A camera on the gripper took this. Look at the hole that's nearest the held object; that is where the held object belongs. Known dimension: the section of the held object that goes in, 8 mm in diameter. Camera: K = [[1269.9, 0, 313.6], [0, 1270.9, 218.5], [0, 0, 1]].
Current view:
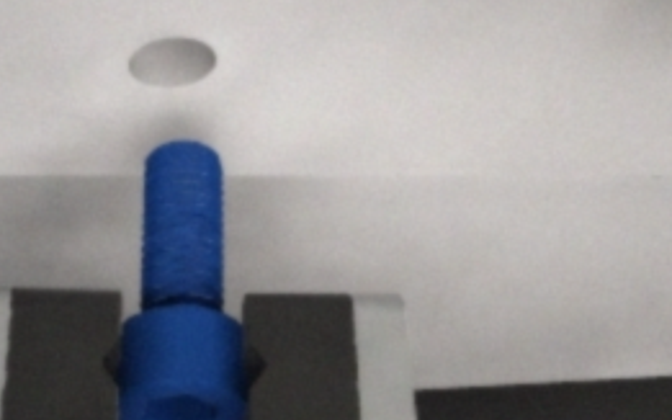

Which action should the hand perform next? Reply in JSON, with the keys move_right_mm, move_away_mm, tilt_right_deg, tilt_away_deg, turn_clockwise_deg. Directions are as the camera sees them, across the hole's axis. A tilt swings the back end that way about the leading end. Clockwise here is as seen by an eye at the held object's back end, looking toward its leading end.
{"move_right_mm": 0.2, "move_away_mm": -3.0, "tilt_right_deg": 7, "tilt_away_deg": 6, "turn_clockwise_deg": 0}
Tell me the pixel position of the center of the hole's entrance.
(172, 64)
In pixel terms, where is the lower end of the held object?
(184, 164)
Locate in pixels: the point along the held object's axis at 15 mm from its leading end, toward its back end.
(182, 288)
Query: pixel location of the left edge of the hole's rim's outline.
(129, 70)
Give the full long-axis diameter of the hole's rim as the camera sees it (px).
86 px
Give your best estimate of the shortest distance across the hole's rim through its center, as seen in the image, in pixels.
50 px
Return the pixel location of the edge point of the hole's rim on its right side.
(215, 59)
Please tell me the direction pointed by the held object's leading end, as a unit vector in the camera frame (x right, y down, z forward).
[-0.05, -0.83, 0.56]
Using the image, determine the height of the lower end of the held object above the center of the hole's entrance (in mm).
10.4 mm
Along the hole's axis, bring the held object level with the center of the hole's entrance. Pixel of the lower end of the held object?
(173, 81)
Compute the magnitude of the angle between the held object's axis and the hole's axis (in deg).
9°
